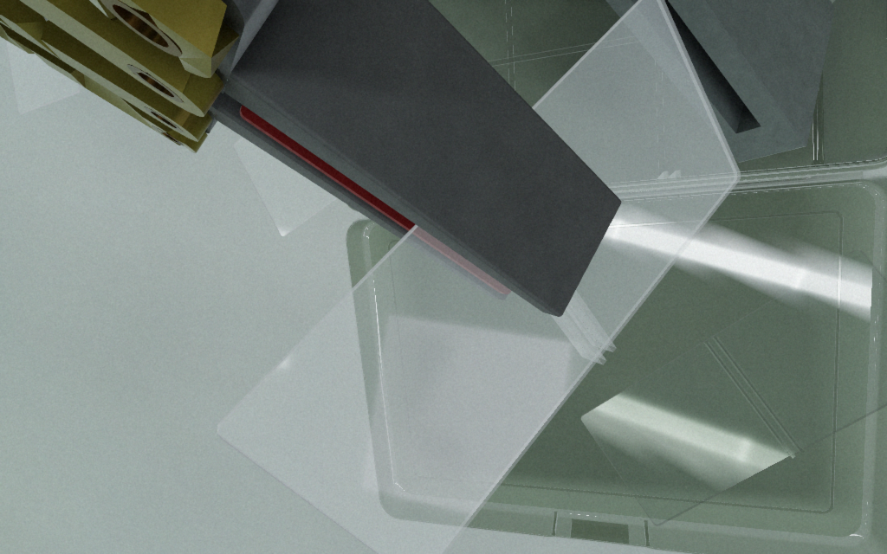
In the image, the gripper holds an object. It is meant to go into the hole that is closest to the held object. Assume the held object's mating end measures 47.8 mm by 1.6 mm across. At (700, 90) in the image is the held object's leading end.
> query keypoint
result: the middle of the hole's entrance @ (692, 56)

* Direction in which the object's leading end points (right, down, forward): [0.66, -0.71, 0.25]
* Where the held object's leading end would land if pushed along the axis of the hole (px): (709, 59)
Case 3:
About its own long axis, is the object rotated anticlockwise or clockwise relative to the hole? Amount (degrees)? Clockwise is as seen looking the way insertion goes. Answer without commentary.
Clockwise, 3 degrees
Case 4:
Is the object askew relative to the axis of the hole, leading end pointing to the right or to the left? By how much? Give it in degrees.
Right, 18 degrees
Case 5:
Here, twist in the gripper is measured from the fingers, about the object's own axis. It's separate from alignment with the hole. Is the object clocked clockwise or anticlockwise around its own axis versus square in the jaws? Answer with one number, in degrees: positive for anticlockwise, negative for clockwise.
-1
